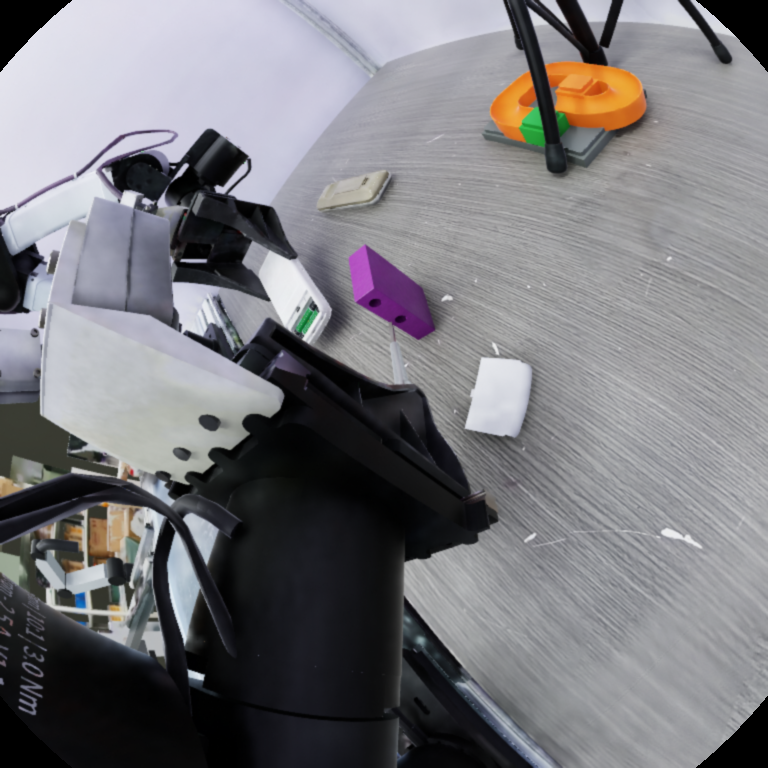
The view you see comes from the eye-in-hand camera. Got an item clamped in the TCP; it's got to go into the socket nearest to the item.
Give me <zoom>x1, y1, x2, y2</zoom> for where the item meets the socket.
<zoom>340, 270, 440, 370</zoom>
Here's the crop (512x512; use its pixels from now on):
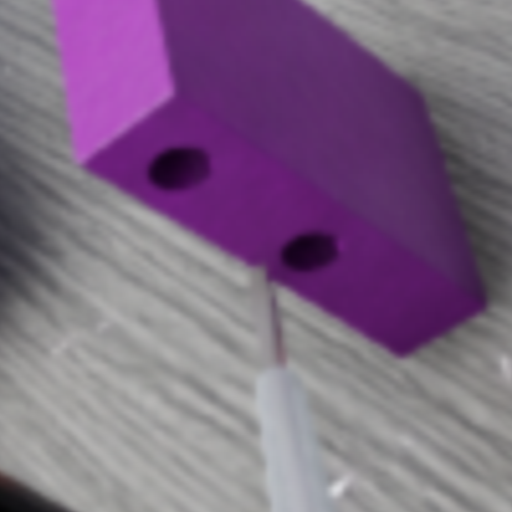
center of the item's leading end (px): [256, 270]
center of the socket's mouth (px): [310, 252]
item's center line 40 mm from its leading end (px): [296, 474]
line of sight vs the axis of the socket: 52°
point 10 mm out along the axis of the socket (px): [324, 307]
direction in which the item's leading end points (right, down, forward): [-0.11, -0.76, 0.64]

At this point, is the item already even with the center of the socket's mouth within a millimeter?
yes
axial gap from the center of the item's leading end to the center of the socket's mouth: 0.9 mm
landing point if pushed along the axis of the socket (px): [255, 265]

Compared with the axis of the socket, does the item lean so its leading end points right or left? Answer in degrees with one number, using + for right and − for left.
0

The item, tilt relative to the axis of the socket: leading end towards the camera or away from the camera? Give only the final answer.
away

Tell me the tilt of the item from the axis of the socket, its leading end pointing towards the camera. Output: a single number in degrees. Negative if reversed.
-12

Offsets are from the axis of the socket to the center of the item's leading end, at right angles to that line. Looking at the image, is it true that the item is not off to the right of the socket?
Yes

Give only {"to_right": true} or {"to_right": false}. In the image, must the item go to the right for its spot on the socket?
{"to_right": true}
